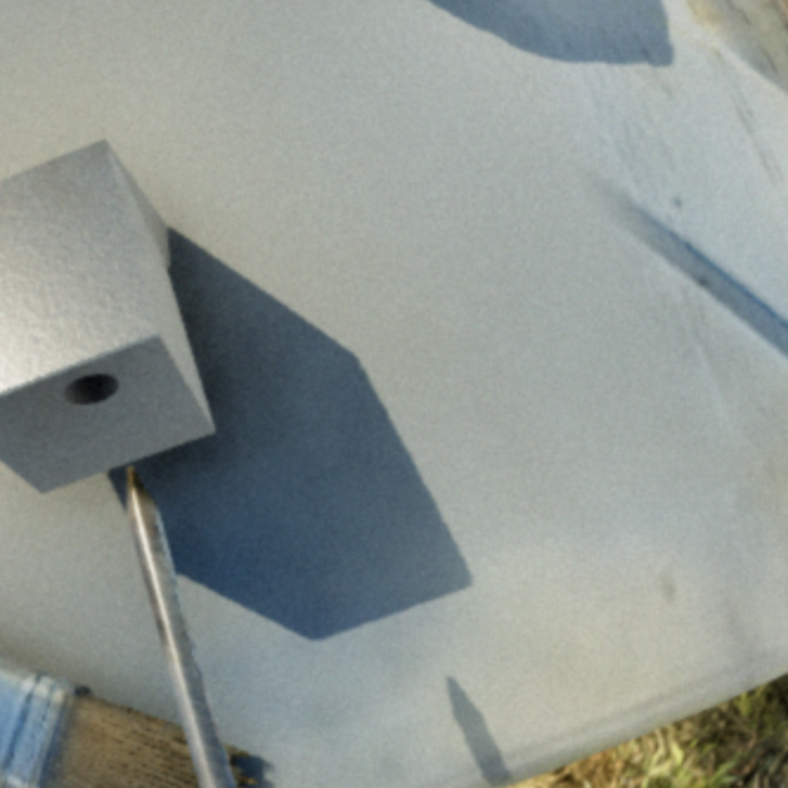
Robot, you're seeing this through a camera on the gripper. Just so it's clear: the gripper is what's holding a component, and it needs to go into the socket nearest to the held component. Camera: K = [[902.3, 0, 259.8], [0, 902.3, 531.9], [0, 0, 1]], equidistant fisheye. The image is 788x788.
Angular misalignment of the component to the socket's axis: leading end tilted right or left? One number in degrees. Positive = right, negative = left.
1
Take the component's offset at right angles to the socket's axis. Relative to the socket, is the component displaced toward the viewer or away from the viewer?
Toward the viewer
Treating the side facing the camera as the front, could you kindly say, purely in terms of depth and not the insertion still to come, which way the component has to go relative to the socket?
Toward the back
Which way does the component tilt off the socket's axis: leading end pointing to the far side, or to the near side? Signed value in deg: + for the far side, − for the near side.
-1
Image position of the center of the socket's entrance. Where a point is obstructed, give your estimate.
(91, 389)
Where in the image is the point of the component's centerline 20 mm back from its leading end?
(162, 593)
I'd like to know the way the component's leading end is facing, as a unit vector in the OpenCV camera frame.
[-0.27, -0.92, 0.30]
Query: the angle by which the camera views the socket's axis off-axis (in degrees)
61
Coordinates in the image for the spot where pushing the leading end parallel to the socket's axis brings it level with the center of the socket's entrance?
(107, 376)
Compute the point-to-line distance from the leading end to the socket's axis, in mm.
4.3
